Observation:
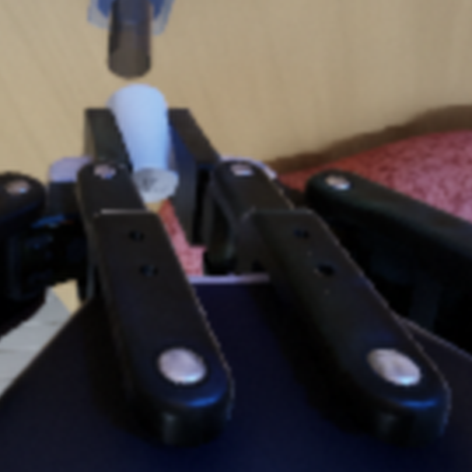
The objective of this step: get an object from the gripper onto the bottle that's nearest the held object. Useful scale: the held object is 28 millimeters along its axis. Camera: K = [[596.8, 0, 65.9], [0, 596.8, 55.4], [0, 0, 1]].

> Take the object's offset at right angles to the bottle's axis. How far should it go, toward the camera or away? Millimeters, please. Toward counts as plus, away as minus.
+8.3 mm

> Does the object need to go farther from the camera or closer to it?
Closer to the camera, by 8.3 mm.

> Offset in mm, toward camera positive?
-8.3 mm

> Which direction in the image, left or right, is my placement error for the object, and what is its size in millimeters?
Right, 2.0 mm

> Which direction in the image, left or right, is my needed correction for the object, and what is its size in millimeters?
Left, 2.0 mm

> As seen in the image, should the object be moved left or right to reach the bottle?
Left

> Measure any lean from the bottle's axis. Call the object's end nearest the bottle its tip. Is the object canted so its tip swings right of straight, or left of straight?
Left

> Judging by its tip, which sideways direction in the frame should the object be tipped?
Right

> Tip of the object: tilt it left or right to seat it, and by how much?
Right by 8°
